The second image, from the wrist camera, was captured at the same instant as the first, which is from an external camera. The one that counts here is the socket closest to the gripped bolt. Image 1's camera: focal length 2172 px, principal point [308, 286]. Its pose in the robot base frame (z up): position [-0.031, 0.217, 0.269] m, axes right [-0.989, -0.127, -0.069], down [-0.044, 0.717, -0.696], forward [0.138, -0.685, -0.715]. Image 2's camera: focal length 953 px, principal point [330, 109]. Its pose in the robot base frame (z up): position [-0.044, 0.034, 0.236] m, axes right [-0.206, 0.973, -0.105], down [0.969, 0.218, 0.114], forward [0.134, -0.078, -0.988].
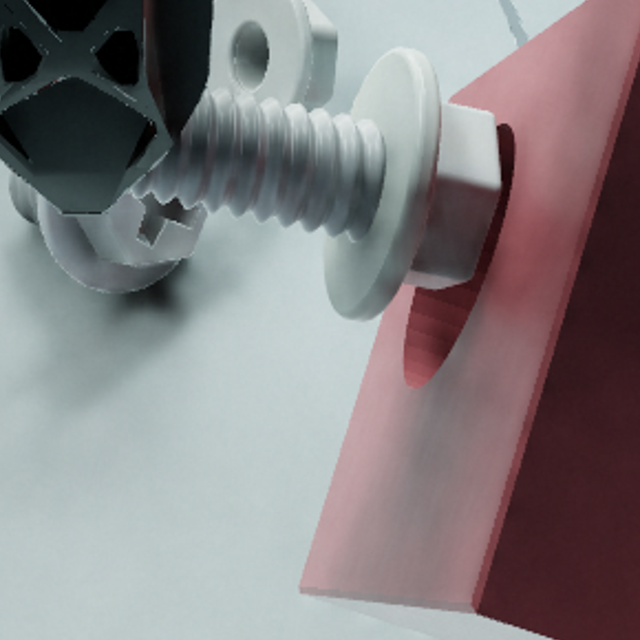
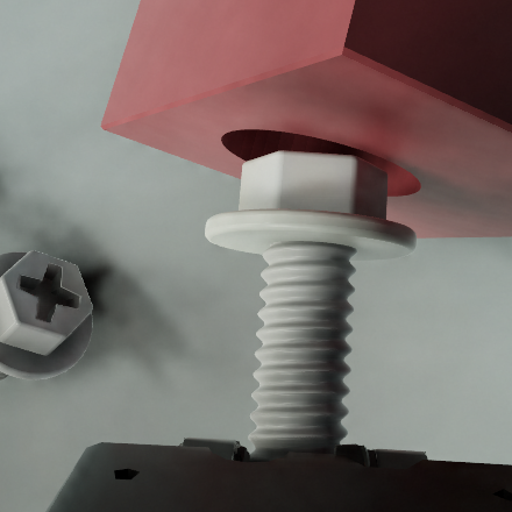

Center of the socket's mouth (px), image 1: [457, 255]
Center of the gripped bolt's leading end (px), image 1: [470, 204]
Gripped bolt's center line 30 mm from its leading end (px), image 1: [240, 155]
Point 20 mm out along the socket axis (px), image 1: [311, 203]
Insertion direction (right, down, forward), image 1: [0.93, 0.33, 0.17]
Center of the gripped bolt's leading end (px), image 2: [315, 164]
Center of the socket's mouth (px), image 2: [320, 165]
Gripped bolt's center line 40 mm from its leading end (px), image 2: [299, 417]
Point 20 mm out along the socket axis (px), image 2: [292, 277]
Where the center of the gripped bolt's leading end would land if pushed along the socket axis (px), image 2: [318, 152]
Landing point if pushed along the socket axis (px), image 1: [485, 209]
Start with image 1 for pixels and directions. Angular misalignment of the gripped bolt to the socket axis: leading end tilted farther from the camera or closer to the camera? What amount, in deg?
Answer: Farther, 7°
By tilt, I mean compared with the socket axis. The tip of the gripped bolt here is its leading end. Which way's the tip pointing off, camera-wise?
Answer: Away from the camera.
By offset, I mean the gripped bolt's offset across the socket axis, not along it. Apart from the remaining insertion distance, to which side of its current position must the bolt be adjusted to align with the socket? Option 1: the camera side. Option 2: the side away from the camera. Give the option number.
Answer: 2
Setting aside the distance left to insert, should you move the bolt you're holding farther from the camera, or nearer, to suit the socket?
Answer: Farther
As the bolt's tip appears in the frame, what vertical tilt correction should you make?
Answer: Tip tilted down
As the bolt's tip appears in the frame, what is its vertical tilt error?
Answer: Tip tilted up
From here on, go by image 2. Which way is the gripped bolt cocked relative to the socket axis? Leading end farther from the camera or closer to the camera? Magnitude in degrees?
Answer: 0°
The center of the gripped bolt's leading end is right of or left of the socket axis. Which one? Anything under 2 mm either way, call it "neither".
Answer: neither
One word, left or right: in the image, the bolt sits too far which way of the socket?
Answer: left
